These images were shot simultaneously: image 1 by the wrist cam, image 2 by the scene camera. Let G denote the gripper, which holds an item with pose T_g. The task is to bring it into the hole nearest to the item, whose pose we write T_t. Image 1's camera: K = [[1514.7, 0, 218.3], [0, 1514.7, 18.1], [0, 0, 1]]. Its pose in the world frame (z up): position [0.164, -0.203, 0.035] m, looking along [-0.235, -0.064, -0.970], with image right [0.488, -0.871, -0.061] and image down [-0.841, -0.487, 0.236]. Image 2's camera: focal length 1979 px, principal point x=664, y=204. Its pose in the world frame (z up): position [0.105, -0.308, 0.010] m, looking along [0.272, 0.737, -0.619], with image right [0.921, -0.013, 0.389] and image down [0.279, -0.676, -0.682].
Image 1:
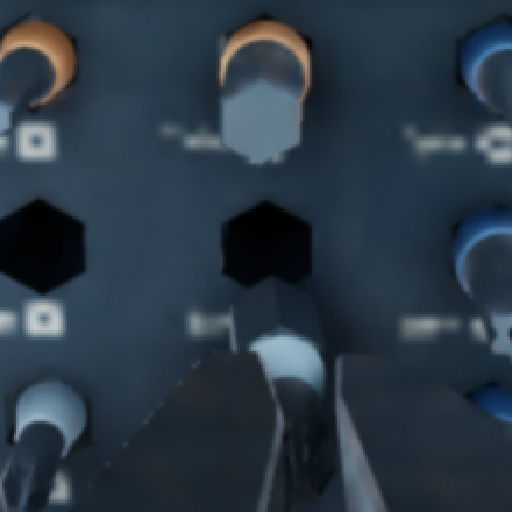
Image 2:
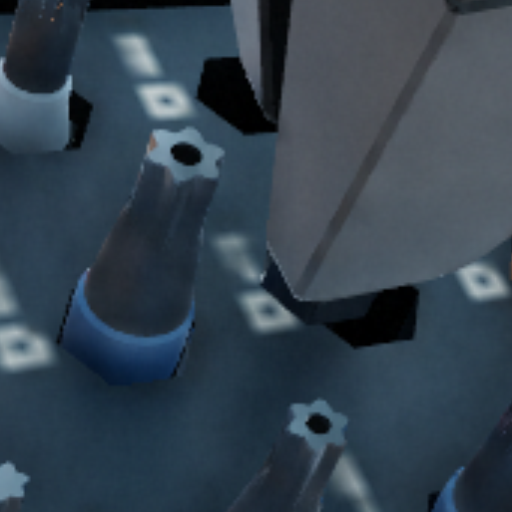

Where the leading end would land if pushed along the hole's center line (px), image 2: x=300, y=314
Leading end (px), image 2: x=313, y=283
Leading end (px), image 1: x=271, y=316
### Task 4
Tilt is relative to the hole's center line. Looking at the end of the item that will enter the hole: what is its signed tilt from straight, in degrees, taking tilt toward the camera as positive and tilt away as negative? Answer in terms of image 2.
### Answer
-5°
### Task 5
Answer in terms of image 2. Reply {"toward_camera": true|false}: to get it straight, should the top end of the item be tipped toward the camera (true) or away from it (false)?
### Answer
{"toward_camera": false}
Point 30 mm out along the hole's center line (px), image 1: x=252, y=443
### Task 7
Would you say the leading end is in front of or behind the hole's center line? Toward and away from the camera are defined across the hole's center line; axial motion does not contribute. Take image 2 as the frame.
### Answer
In front
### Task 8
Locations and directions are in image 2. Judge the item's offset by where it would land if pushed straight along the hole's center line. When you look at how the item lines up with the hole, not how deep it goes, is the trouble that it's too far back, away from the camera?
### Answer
No
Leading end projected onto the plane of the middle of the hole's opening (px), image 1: x=272, y=300
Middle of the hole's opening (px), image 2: x=362, y=300
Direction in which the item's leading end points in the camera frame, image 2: [-0.43, 0.60, 0.67]
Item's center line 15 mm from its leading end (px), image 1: x=288, y=411
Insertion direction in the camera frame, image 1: [0.06, -0.24, 0.97]
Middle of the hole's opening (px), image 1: x=267, y=249
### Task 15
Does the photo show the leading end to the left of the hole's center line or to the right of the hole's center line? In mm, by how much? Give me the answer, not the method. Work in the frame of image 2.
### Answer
3.1 mm left
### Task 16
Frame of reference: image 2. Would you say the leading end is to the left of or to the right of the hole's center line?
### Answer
Left
